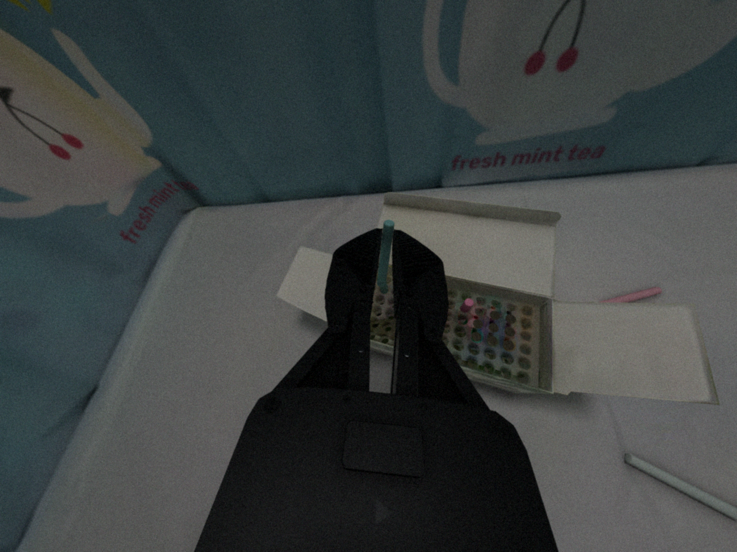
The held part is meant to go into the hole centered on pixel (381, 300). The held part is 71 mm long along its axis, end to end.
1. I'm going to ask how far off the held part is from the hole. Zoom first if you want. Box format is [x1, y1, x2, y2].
[320, 240, 420, 340]
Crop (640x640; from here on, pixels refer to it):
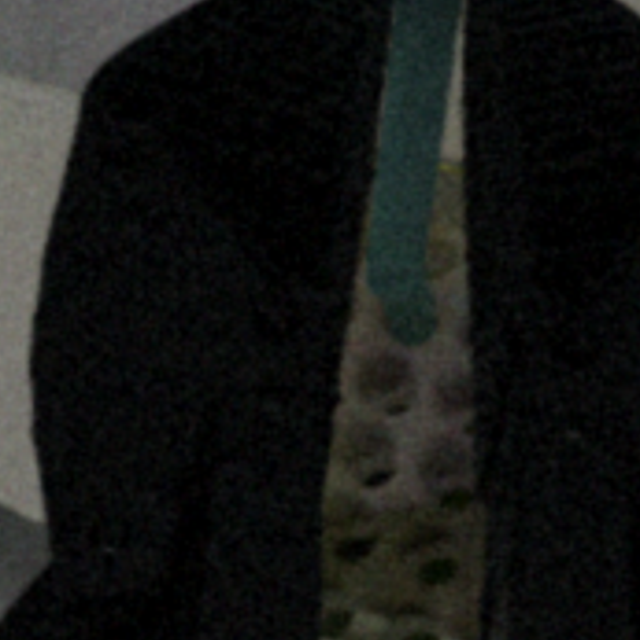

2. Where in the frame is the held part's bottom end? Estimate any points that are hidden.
[393, 279]

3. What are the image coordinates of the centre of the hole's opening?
[392, 389]

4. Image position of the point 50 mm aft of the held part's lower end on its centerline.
[425, 26]

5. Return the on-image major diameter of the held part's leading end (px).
58 px

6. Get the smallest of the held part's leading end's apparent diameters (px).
44 px

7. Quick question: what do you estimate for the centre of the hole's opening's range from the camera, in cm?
25.0 cm

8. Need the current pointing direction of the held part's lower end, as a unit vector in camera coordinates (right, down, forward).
[-0.04, 0.66, 0.75]

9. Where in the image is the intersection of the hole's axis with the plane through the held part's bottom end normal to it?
[373, 325]

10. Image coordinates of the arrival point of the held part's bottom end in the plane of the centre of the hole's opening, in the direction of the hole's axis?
[409, 347]

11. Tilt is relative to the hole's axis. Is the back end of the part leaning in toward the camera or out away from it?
away

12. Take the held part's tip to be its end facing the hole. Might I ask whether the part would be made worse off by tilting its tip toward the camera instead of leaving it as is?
Yes

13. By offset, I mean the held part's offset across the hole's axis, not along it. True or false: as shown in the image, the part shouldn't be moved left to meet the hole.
False

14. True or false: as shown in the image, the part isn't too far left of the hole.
True

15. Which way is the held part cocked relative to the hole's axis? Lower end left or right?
left

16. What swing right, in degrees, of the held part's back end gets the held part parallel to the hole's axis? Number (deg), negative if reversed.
-13.6

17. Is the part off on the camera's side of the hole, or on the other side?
the other side

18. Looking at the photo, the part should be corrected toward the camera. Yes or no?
Yes

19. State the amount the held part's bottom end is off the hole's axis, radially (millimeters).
7.9 mm
